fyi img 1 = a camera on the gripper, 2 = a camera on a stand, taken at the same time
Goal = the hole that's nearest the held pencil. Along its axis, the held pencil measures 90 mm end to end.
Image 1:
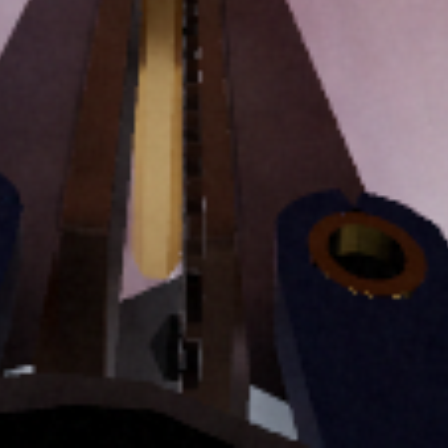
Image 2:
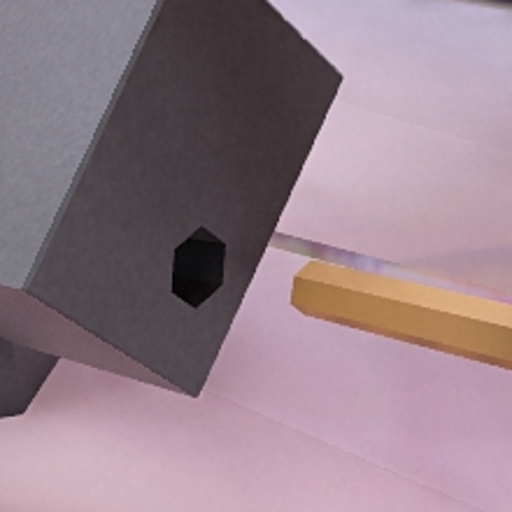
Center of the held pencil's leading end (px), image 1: (156, 258)
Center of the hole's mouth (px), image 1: (185, 348)
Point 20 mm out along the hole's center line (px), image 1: (190, 247)
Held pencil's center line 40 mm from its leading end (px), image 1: (162, 11)
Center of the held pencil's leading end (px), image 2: (307, 287)
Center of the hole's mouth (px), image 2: (198, 267)
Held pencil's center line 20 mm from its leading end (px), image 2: (471, 327)
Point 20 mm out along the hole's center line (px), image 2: (337, 292)
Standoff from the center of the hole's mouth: 11.4 mm
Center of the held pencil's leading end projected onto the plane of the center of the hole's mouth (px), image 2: (232, 274)
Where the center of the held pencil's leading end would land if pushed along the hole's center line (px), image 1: (154, 314)
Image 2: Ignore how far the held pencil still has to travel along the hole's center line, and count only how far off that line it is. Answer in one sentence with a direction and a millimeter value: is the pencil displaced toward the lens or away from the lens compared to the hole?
It is displaced 5.9 mm away from the lens.
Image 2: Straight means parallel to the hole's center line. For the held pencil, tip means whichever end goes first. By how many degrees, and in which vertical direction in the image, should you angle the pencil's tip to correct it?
3° down
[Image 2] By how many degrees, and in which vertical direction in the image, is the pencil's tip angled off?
3° up
